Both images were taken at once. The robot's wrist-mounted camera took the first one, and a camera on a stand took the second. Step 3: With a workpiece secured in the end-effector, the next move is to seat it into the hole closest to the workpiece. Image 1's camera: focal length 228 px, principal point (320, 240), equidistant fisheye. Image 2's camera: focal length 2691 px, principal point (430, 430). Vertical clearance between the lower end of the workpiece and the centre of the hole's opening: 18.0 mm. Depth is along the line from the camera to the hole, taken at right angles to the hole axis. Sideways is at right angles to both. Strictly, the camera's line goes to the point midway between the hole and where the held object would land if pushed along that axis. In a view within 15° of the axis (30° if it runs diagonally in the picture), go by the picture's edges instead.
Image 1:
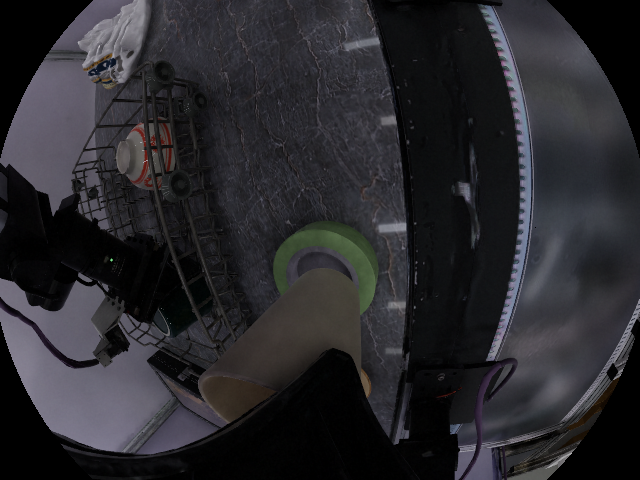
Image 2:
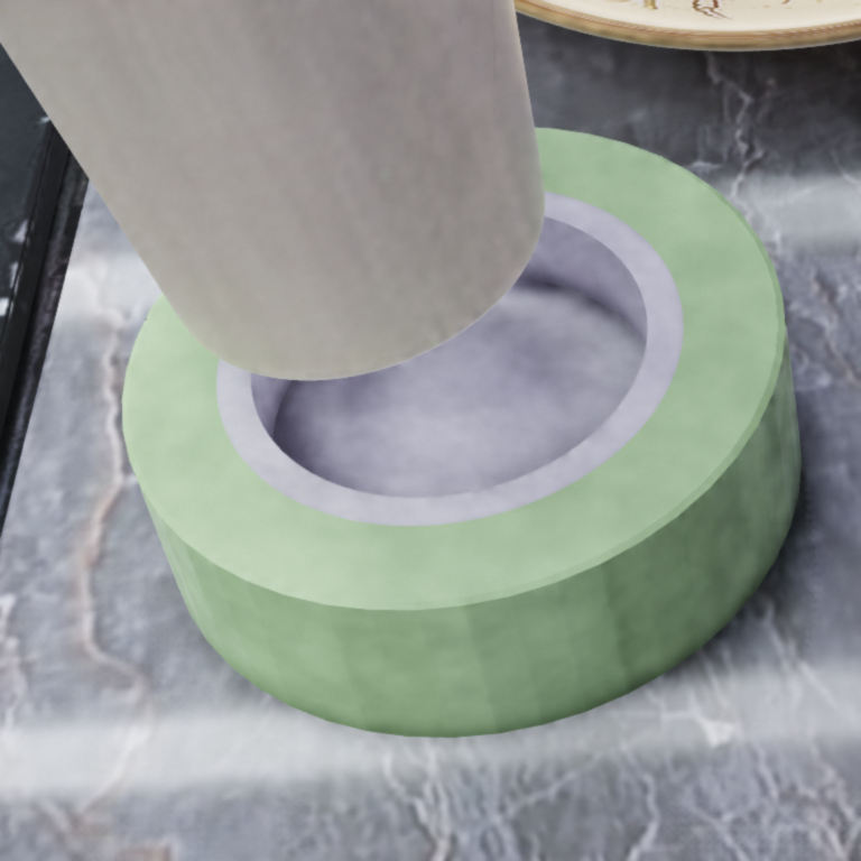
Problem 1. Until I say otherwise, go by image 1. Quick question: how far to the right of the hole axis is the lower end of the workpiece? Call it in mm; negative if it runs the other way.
12
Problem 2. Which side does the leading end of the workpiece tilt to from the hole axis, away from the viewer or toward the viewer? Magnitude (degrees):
away, 2°
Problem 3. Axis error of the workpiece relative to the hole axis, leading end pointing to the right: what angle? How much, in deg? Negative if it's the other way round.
-4
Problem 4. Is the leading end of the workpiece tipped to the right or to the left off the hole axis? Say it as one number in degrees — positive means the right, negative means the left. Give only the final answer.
-4
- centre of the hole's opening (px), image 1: (320, 281)
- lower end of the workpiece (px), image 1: (326, 296)
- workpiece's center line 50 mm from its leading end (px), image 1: (312, 332)
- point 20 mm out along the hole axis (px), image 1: (313, 292)
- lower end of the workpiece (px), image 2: (361, 248)
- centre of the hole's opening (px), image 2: (447, 346)
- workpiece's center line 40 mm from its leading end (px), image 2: (285, 53)
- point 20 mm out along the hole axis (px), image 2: (424, 255)
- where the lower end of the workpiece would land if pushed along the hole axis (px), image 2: (383, 329)
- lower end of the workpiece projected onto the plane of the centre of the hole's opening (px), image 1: (331, 286)
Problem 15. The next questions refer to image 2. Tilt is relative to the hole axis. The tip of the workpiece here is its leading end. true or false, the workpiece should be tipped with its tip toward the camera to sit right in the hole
false
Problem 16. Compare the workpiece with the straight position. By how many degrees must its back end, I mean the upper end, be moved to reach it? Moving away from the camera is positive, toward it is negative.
-2°
